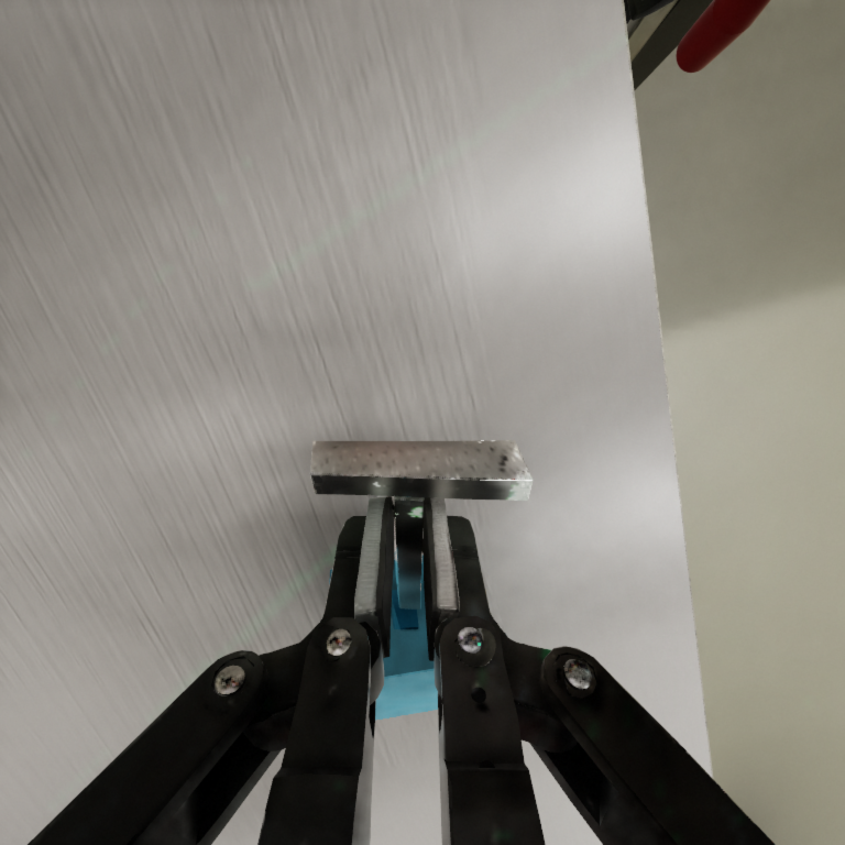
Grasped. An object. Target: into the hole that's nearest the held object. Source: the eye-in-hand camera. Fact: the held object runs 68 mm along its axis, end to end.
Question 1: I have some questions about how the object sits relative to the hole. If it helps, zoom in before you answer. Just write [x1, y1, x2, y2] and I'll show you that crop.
[330, 470, 500, 640]
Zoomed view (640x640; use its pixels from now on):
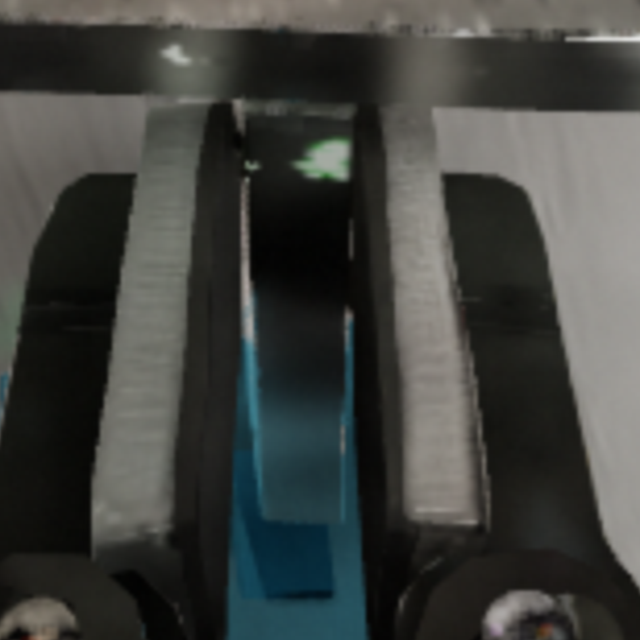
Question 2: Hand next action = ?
Tilt the object's tail end 6° left, pivoting on its leading end. Shift the object 3.1 mm left and 2.3 mm to the near side. Then slide it straight in.
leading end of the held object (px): (295, 459)
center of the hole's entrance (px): (277, 522)
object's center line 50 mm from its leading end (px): (288, 121)
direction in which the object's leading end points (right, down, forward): [-0.01, 0.78, 0.62]
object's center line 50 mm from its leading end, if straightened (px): (226, 149)
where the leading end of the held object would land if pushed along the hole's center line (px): (302, 492)
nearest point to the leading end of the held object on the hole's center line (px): (269, 490)
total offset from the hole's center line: 3.8 mm
